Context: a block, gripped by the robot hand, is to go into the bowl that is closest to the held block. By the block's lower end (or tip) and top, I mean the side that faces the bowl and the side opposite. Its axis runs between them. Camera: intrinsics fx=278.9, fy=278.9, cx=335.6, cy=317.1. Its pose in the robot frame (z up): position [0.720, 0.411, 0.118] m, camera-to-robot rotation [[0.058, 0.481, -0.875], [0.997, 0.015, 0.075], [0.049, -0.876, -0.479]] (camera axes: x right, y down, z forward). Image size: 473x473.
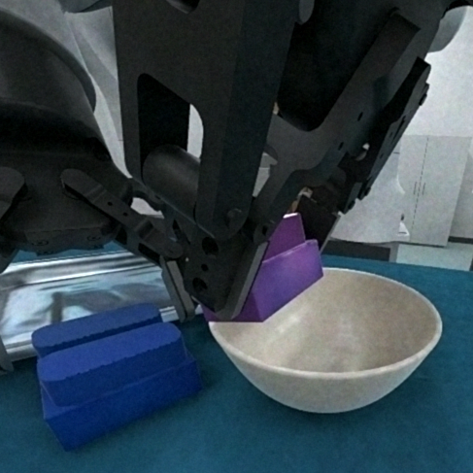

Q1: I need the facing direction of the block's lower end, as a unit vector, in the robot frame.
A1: [0.11, 0.22, -0.97]

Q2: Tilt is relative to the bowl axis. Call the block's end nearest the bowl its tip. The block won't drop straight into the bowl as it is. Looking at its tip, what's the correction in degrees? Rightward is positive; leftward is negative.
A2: -12.1°

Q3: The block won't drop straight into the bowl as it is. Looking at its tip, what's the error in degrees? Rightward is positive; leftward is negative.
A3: +12.1°

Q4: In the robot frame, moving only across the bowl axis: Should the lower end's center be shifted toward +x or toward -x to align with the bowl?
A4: -x

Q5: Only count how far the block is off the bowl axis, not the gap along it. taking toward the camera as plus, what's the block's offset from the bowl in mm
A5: +5 mm

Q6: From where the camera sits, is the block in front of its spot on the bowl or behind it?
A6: in front

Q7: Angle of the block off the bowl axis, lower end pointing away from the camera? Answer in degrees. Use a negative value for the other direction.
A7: -7.1

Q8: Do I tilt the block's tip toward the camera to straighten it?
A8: No.

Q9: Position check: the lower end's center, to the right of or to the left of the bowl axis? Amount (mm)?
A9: Left, 28 mm

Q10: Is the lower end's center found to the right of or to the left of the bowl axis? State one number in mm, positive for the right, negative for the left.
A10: -28
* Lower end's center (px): (273, 296)
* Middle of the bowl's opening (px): (327, 303)
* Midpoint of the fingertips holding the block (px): (263, 275)
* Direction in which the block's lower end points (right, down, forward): [0.17, 0.91, 0.39]
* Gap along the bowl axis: 6 mm
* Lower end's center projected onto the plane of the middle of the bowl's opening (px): (274, 307)
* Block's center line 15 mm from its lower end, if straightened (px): (272, 268)
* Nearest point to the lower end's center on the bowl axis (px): (328, 293)
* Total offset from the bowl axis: 28 mm
